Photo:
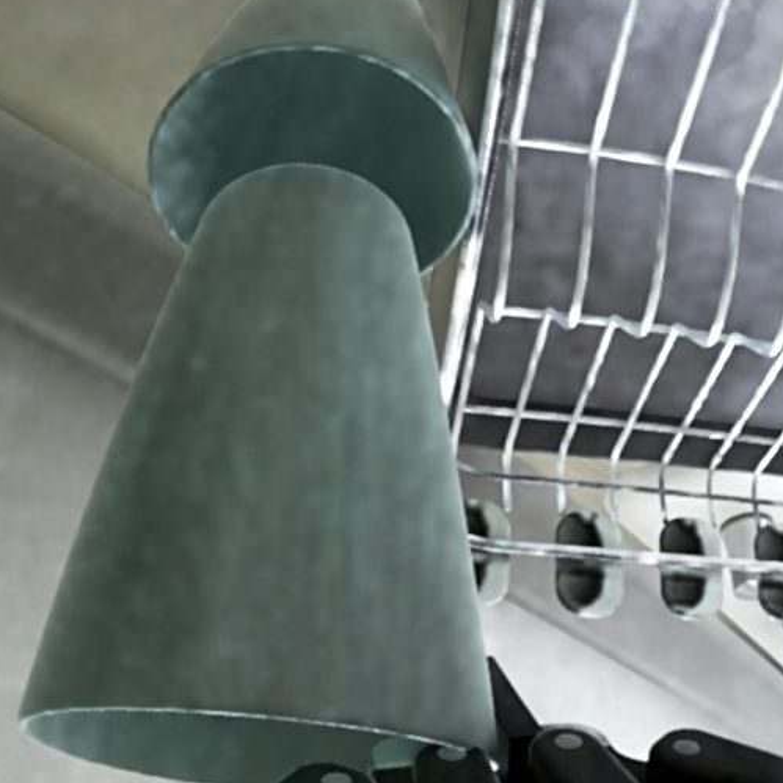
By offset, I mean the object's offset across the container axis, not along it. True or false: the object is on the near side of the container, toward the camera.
False
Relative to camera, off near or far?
Far
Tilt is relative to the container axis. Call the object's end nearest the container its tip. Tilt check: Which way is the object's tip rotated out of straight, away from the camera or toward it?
The tip is rotated 4° toward the camera.
